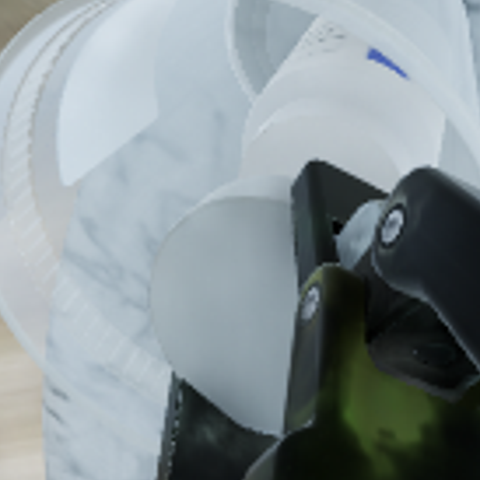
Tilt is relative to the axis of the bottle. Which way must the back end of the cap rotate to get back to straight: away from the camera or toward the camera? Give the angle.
Away from the camera, 7.7°
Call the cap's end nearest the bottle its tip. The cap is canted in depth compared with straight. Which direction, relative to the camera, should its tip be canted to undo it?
Toward the camera
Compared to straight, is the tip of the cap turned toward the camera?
No
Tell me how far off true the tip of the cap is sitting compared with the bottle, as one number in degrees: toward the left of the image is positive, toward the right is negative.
-6.5°
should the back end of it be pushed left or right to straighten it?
right
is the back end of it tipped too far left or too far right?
left
